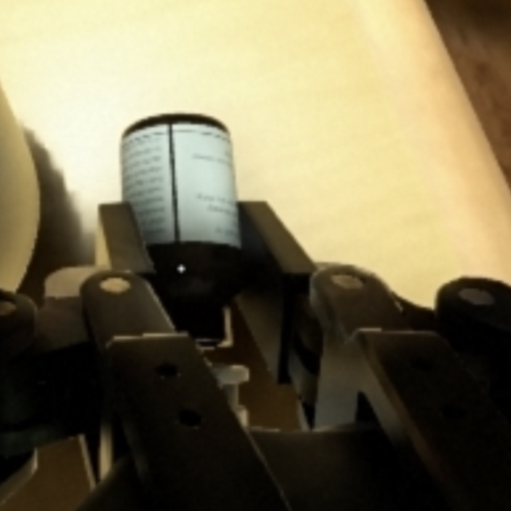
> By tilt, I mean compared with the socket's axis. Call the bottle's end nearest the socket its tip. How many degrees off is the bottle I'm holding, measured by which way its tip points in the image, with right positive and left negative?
2.2°
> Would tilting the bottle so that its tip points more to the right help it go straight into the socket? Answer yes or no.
no
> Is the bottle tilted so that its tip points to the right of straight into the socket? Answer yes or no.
yes
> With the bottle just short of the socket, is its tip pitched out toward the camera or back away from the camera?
Out toward the camera
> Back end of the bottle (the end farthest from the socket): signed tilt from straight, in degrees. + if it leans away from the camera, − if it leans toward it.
7.6°
